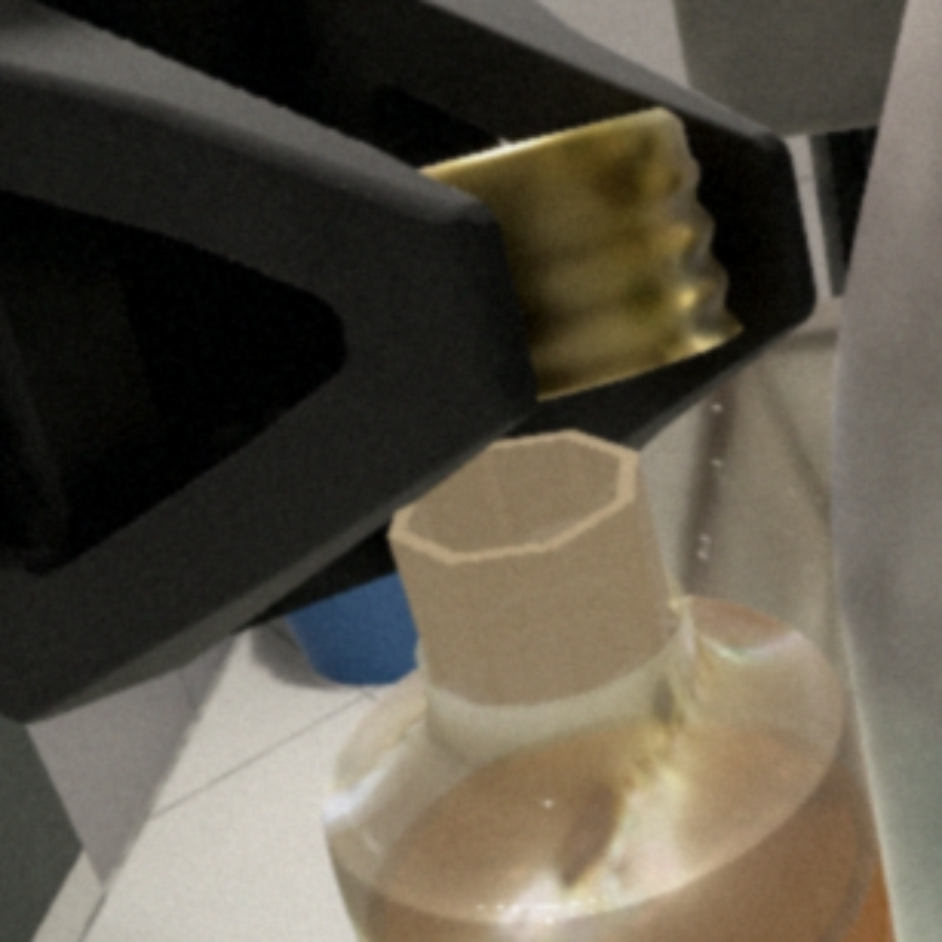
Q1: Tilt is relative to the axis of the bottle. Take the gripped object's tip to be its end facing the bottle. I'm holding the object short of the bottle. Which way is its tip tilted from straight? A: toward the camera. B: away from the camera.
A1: A

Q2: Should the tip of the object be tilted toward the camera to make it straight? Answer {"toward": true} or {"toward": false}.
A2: {"toward": false}

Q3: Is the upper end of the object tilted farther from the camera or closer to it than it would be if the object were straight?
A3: farther

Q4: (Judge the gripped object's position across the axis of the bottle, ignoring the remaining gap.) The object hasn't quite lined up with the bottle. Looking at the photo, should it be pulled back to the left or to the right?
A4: It should be pulled back to the left.

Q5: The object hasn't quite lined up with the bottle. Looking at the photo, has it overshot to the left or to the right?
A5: It has overshot to the right.

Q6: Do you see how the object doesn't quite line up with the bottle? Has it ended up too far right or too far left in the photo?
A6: It's ended up too far right.

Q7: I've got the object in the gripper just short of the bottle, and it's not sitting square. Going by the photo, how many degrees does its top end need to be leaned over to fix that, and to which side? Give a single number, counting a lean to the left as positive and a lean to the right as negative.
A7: -2°

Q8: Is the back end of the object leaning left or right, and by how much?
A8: Left, 2°

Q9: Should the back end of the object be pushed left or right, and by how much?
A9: Right, 2°

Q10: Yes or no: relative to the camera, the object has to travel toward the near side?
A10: Yes
